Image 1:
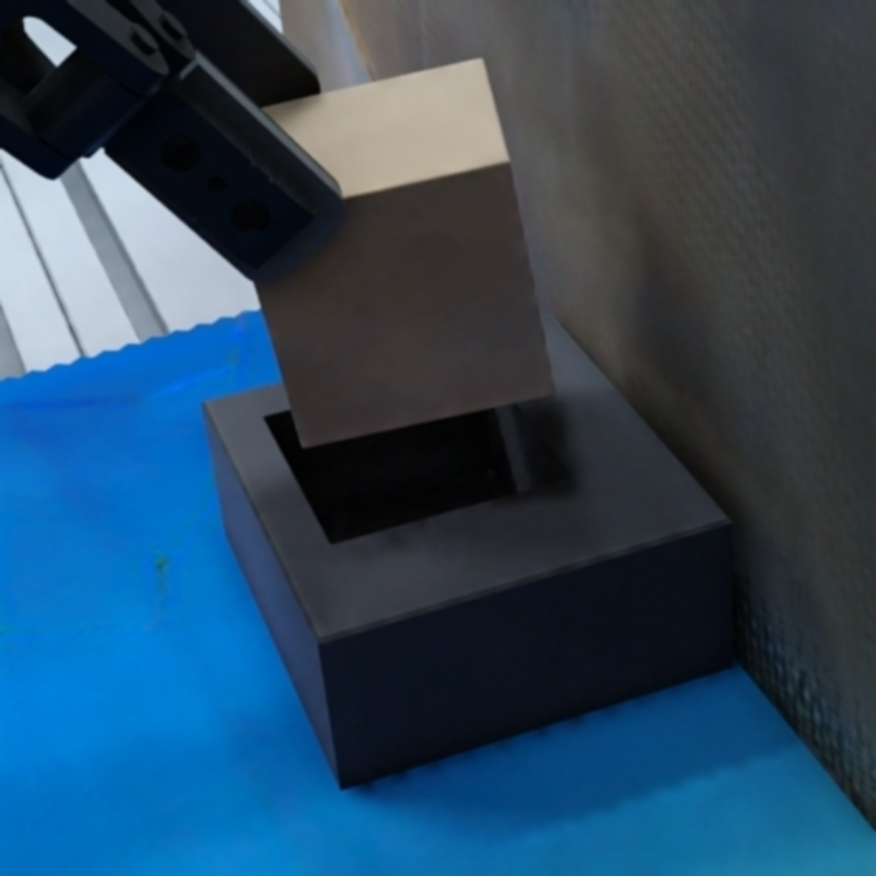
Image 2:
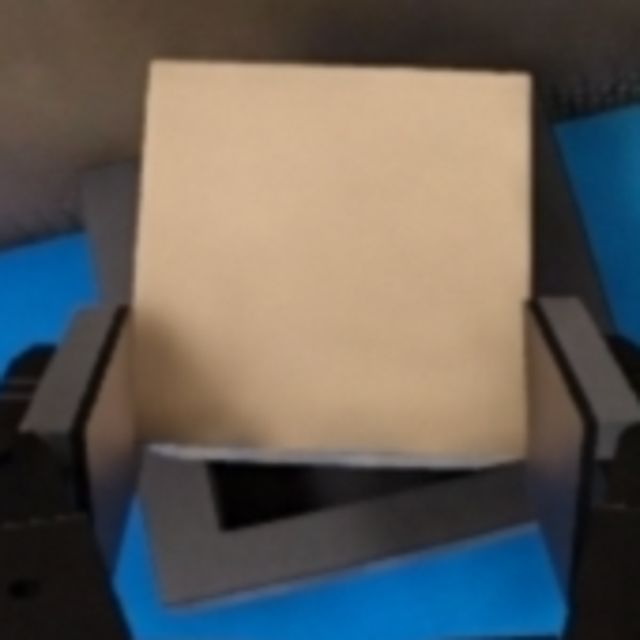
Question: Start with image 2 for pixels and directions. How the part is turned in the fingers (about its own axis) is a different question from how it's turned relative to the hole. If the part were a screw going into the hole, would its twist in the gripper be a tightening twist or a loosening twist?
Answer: It would be a tightening twist of 3 degrees.

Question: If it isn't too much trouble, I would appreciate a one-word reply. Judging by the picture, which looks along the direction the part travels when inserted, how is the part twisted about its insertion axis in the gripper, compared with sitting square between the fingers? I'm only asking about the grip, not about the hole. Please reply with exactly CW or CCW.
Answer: CW

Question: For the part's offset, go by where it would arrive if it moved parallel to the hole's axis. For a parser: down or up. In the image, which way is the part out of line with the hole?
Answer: up

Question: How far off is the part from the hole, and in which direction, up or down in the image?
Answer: 3.6 mm up

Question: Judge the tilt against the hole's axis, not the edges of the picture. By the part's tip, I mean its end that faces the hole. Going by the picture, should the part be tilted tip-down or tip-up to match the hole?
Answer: tip-down

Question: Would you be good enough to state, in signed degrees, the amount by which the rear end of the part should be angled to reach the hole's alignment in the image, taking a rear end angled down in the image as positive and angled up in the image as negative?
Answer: -7°

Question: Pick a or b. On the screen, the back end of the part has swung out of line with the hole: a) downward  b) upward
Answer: a

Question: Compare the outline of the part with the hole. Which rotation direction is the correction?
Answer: Counterclockwise

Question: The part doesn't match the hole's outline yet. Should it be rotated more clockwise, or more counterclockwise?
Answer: It should be rotated more counterclockwise.

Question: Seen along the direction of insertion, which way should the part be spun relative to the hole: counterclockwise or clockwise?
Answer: It should be spun counterclockwise.
